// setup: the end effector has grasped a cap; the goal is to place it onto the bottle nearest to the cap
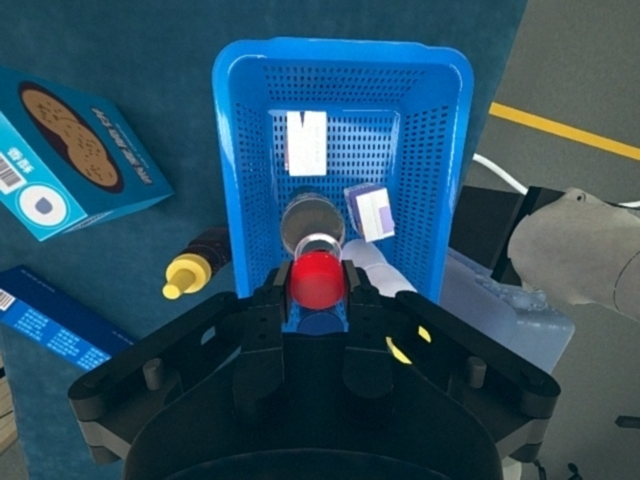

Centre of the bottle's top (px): [320, 265]
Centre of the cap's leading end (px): [317, 272]
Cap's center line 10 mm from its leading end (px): [317, 283]
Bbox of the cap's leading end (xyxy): [291, 251, 342, 290]
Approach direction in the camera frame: [-0.09, -0.30, 0.95]
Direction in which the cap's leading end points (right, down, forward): [-0.01, -0.54, 0.84]
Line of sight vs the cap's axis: 40.0°
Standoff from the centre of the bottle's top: 9.1 mm
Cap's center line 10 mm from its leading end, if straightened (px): [318, 279]
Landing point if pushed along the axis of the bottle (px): [316, 265]
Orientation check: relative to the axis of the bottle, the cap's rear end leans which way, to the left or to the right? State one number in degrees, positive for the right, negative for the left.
-6.7
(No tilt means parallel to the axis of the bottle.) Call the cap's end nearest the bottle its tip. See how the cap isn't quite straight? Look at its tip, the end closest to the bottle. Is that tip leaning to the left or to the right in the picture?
Right
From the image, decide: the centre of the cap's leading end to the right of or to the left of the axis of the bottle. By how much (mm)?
2.8 mm left
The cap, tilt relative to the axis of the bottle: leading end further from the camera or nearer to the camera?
Nearer
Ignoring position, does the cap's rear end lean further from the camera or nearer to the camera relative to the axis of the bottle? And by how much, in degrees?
14.1° further
